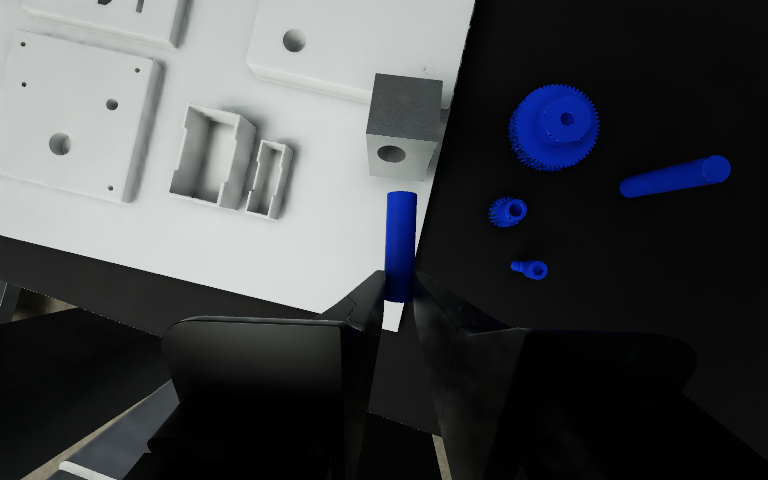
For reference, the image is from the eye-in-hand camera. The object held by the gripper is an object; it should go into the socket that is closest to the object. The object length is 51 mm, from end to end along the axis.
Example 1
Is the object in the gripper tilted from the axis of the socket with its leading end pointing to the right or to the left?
Left

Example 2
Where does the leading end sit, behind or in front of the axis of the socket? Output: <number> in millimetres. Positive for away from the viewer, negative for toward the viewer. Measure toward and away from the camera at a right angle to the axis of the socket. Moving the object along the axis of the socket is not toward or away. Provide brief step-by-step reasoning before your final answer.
Leading end at [402, 193], socket at [391, 154]
Gap along the axis ≈ 33.4 mm
Pushed straight in, it lands at [409, 132]
Its miss has a component of 24.1 px toward the viewer
Scale that way ≈ 1.14 px/mm
Offset = 24.1 / 1.14 = 21.1 mm
Answer: -21.1

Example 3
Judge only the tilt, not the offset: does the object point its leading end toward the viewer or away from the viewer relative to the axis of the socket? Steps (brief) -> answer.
If it were straight, the object would be seen about 65° from end-on
It's seen about 78° from end-on
Its tail end leans 78 - 65 = 13° away from the viewer, so its leading end points toward the viewer
Answer: Toward

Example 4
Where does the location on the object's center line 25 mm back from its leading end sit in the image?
[400, 246]

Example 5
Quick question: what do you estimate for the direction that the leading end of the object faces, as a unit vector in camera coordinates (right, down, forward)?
[0.04, -1.00, 0.01]

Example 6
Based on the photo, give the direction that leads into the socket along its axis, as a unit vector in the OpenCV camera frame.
[0.12, -0.97, 0.22]

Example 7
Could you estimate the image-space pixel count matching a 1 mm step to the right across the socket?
1.7

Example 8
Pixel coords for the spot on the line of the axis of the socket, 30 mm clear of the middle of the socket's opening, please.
[385, 201]

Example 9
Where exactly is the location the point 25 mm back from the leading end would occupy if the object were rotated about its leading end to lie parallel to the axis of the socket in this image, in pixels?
[396, 244]
